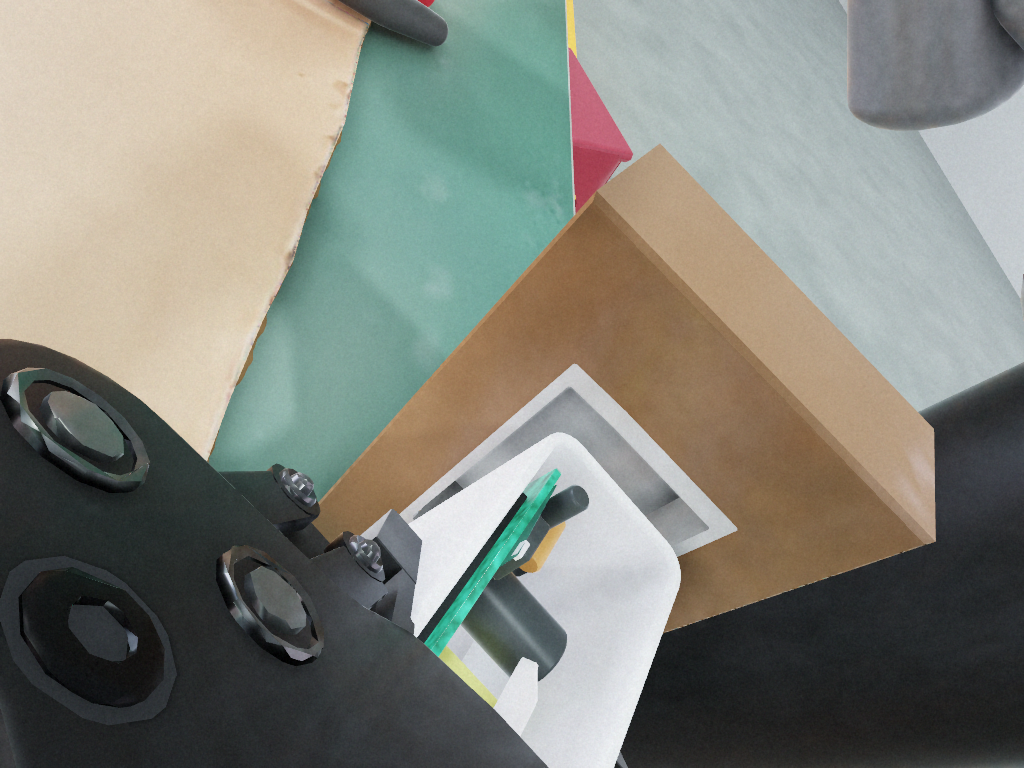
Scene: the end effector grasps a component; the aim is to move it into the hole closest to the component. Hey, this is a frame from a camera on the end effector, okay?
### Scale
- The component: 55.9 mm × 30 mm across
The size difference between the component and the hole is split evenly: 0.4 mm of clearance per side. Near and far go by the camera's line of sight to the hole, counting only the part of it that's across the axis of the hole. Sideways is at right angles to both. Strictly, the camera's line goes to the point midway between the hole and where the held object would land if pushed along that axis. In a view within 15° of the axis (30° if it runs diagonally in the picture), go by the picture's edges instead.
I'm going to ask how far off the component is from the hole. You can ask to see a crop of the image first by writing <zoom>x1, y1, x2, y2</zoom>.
<zoom>270, 208, 830, 768</zoom>
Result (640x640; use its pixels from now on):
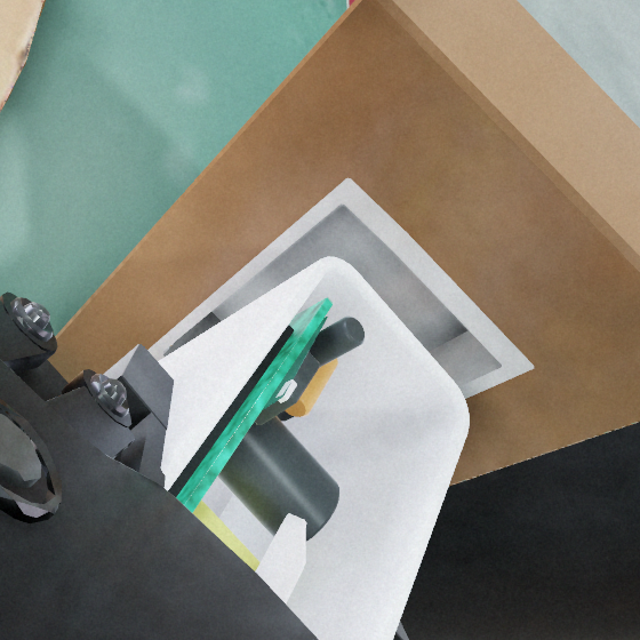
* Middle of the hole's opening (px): (305, 358)
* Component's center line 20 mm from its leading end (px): (215, 483)
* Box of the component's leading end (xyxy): [139, 249, 472, 482]
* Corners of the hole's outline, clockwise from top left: (160, 353), (343, 201), (505, 365), (277, 470)
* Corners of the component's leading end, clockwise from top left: (139, 375), (340, 249), (472, 399), (238, 482)
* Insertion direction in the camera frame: [0.47, -0.50, 0.73]
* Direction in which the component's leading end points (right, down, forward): [0.45, -0.49, 0.75]
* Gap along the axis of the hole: 4.7 mm
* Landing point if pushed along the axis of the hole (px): (294, 366)
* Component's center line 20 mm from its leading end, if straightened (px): (213, 484)

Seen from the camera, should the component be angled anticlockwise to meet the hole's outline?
Yes

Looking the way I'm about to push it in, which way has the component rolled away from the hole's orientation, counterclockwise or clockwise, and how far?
Clockwise, 4°.

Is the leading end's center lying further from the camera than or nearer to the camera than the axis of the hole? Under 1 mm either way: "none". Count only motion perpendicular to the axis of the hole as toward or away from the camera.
Further

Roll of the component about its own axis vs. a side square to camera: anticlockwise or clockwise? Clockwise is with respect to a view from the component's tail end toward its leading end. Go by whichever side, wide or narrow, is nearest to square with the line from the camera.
Clockwise

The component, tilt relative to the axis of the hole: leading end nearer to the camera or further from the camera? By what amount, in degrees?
Further, 1°
